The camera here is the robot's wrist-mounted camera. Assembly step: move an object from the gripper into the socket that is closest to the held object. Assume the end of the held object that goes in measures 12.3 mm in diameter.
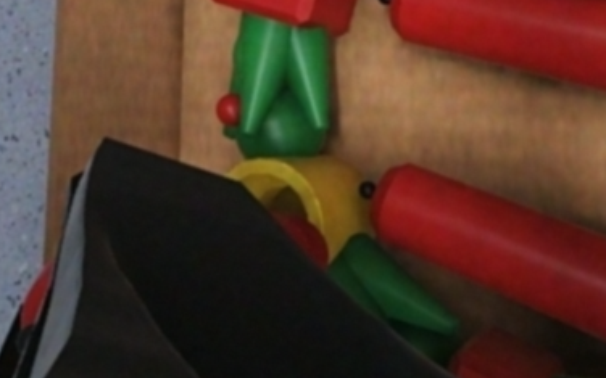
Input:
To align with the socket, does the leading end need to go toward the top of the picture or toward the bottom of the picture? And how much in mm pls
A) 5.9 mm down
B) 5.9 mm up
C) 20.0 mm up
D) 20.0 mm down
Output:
B
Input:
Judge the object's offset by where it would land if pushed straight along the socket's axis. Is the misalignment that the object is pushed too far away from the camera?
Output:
No
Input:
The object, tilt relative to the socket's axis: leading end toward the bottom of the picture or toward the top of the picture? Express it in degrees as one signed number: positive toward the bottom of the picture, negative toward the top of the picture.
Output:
-1.4
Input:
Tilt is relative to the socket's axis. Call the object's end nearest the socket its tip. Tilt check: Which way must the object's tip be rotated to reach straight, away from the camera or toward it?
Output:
The tip must be rotated 2.9° away from the camera.
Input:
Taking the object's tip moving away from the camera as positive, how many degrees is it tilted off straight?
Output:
-2.9°
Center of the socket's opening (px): (262, 224)
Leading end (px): (298, 252)
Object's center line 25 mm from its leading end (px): (210, 281)
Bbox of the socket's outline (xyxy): [219, 173, 308, 276]
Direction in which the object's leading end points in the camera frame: [0.58, 0.07, 0.81]
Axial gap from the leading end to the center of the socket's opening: 9.2 mm
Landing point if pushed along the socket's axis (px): (322, 245)
